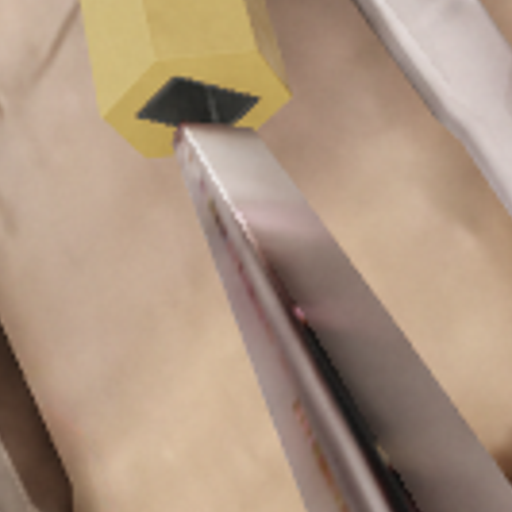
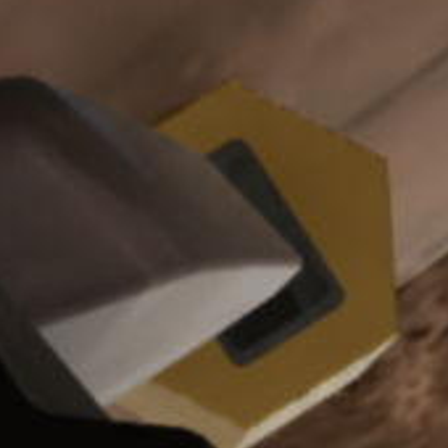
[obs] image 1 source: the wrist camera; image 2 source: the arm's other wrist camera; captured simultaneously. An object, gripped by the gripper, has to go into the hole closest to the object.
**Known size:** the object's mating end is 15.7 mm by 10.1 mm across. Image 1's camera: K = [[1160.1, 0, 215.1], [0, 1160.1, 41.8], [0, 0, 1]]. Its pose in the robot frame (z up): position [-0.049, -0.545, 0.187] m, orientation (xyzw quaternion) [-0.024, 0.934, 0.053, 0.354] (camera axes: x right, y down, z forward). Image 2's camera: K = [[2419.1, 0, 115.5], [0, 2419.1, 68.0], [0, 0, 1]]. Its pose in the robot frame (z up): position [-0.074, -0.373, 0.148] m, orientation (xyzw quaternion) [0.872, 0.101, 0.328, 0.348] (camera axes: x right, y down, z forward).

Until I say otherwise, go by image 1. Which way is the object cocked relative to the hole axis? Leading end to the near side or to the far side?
far side
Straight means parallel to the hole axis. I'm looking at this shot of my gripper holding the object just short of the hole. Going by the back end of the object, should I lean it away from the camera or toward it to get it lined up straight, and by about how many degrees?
Away from the camera, 15°
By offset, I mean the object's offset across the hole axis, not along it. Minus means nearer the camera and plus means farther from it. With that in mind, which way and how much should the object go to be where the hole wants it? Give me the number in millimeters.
-1.5 mm
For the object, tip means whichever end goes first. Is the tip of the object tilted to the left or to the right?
The tip is tilted to the left.
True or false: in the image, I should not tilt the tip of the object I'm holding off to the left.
True
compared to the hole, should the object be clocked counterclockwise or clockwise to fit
clockwise
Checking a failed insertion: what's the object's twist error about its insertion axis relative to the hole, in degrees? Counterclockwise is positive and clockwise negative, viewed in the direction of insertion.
11°
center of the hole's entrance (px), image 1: (198, 107)
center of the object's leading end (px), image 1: (211, 133)
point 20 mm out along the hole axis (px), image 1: (221, 204)
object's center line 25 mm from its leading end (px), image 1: (261, 229)
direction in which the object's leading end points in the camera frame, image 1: [-0.32, -0.55, 0.77]
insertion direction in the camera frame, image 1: [-0.20, -0.77, 0.60]
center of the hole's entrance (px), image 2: (239, 251)
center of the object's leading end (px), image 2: (234, 225)
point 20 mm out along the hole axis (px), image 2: (252, 216)
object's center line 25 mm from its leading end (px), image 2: (184, 236)
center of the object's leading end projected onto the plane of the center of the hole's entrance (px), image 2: (231, 233)
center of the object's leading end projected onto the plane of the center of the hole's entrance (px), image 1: (205, 110)
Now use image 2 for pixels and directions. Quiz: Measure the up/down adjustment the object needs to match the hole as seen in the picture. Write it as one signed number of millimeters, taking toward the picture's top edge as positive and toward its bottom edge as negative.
-1.8 mm
